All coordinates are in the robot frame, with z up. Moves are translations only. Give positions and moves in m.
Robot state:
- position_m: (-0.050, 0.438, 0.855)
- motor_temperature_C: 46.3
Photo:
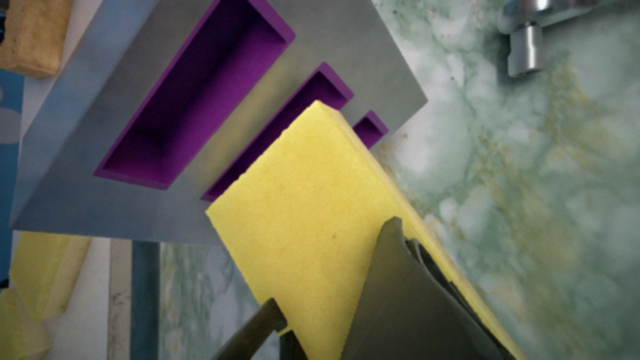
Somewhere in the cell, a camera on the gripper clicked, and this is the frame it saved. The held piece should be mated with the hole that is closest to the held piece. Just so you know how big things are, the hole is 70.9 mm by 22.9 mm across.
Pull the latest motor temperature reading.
46.3 C
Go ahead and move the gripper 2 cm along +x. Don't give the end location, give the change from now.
(0.020, 0.000, 0.000)
